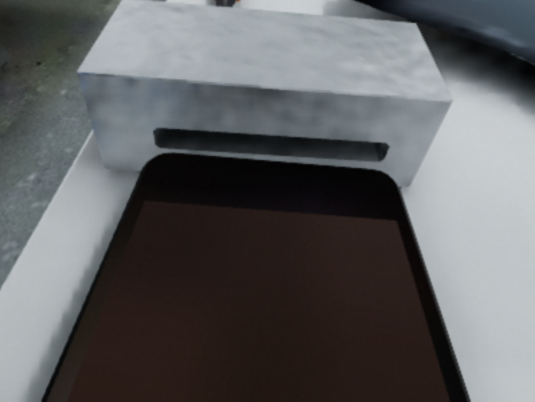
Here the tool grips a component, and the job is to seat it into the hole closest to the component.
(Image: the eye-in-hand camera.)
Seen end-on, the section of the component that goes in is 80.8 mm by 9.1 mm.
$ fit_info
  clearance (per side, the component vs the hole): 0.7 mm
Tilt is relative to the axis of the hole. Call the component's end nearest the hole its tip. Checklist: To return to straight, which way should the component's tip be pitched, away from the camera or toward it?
The tip should be pitched 9° toward the camera.
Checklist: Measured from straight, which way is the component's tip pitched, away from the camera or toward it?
The tip is pitched 9° away from the camera.
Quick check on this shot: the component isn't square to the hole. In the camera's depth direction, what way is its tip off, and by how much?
Away from the camera, 9°
